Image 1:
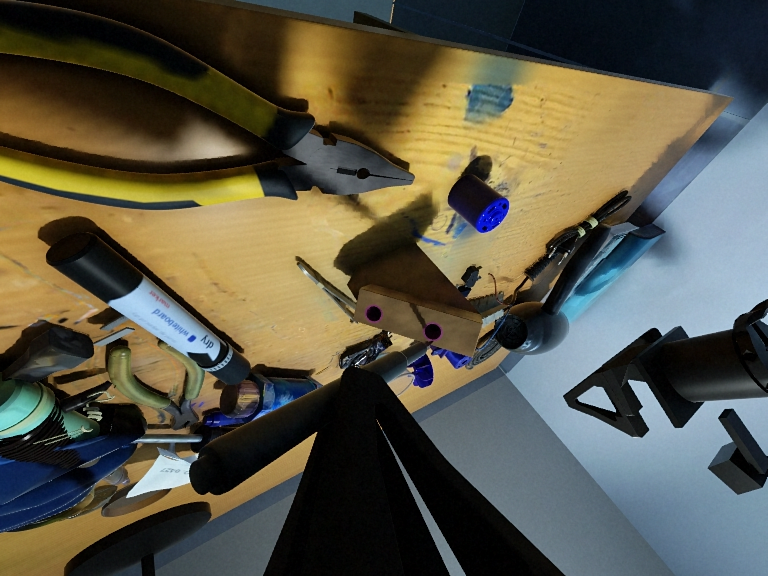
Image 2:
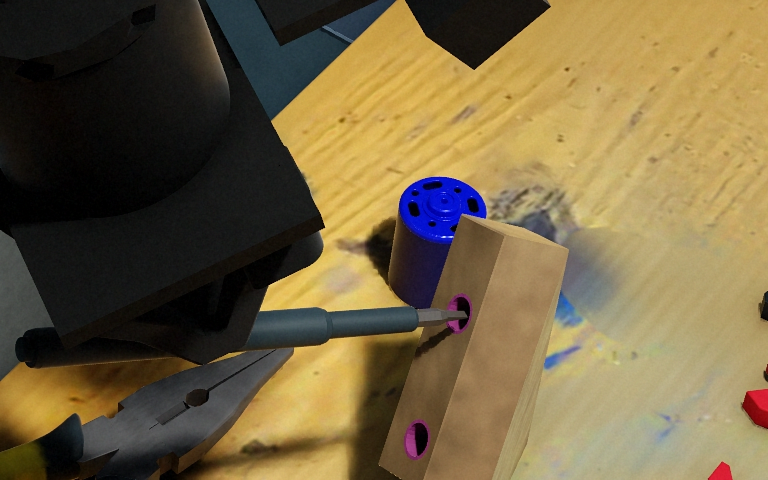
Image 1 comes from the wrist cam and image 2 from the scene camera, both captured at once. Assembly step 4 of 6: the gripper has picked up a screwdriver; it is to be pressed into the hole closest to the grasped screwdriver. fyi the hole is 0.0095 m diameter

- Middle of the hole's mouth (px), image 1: (432, 331)
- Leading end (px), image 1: (432, 342)
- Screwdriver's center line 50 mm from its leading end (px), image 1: (394, 363)
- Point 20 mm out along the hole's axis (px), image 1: (429, 341)
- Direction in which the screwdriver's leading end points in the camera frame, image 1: [0.47, -0.03, 0.88]
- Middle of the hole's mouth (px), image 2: (458, 313)
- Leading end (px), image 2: (465, 314)
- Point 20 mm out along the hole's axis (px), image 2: (403, 302)
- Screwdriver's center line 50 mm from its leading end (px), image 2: (310, 326)
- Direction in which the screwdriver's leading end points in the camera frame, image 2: [0.84, -0.05, 0.54]
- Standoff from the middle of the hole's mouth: 2 mm
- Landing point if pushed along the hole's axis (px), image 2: (471, 315)
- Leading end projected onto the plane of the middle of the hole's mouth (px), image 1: (432, 341)
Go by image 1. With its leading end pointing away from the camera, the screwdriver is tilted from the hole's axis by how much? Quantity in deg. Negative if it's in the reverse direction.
1
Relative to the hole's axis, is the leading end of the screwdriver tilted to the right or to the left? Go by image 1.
Right
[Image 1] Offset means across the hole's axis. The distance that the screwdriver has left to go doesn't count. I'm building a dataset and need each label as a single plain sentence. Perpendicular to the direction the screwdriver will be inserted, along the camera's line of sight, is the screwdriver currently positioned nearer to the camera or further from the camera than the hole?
It is positioned further from the camera.
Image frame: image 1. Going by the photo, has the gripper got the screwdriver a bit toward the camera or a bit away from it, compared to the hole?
A bit away from the camera, 5 mm.
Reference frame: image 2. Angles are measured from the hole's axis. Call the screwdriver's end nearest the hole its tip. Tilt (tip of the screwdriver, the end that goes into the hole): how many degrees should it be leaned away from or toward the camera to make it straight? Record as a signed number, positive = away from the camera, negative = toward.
4°
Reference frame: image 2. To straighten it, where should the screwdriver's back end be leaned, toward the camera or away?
It should be leaned toward the camera.
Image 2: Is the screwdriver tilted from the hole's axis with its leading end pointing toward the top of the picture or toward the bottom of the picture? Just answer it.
Up
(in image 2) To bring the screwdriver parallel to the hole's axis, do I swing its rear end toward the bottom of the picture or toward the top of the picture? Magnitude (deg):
Up, 14 degrees
